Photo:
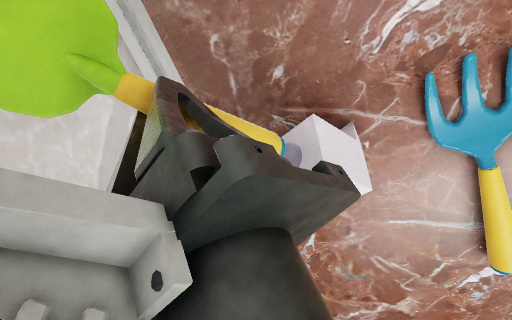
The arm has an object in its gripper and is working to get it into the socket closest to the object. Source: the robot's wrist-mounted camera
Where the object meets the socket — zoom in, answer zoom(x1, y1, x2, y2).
zoom(160, 50, 340, 230)
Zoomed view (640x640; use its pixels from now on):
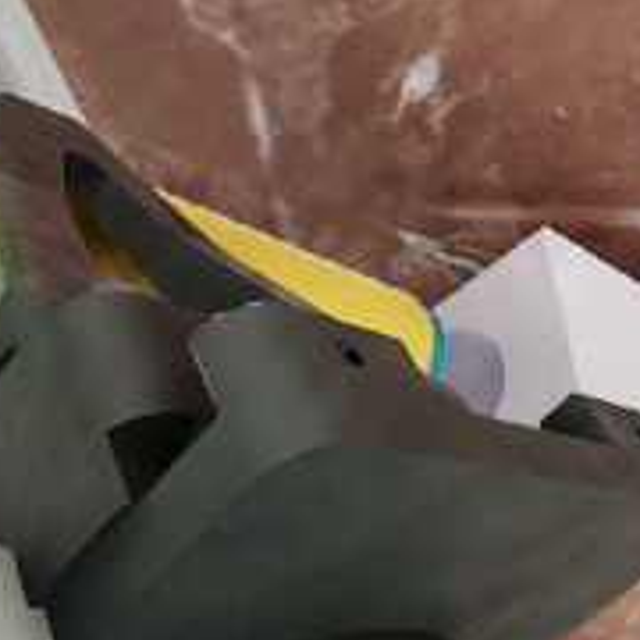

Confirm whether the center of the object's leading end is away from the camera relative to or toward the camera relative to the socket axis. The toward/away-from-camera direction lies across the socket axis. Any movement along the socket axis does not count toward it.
Away

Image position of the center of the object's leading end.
[399, 371]

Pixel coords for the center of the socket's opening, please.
[449, 396]

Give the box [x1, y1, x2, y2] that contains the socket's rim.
[399, 328, 504, 467]

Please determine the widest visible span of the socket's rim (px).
148 px

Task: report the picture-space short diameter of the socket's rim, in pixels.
94 px

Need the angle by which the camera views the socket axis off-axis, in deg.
50.4°

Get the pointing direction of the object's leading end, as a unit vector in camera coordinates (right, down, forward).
[0.75, 0.32, 0.57]

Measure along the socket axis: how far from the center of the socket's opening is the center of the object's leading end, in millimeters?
10.8 mm

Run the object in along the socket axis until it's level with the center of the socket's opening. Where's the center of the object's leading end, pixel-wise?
[439, 389]

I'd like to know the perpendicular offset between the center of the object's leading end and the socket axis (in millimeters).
3.8 mm
